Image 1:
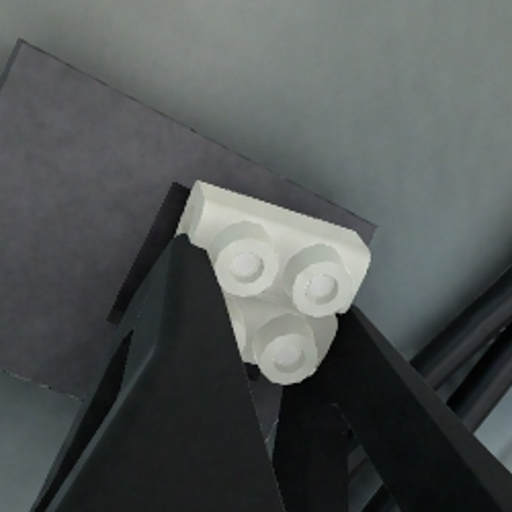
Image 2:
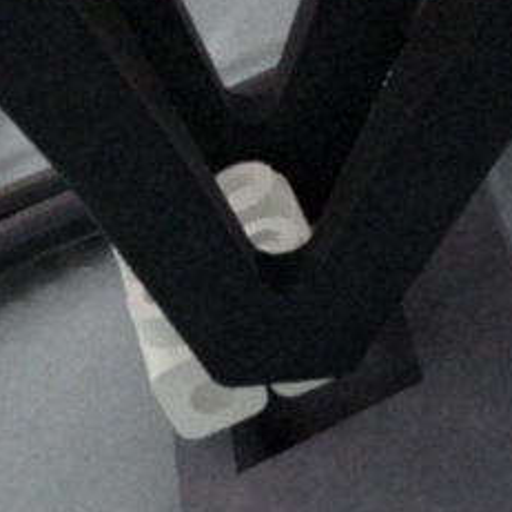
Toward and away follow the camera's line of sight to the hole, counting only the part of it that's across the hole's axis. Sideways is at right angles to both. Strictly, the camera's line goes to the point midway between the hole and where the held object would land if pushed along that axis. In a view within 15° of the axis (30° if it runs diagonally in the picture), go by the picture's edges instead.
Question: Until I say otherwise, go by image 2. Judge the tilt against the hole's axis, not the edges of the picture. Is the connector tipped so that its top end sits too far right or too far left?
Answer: right

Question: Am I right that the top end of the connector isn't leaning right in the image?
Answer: No

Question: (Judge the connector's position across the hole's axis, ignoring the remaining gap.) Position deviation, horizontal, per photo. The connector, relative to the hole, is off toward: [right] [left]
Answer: Left

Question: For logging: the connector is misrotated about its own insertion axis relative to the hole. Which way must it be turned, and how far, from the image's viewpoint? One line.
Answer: clockwise 8 degrees

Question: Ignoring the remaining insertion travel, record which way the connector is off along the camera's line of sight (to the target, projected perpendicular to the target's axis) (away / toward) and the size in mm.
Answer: Away, 3.9 mm

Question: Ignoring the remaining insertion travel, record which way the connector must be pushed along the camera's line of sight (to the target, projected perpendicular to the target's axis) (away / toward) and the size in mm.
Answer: Toward, 3.9 mm

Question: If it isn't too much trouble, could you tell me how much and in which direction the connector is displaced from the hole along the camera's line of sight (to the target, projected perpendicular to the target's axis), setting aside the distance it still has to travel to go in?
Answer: 3.9 mm away from the camera
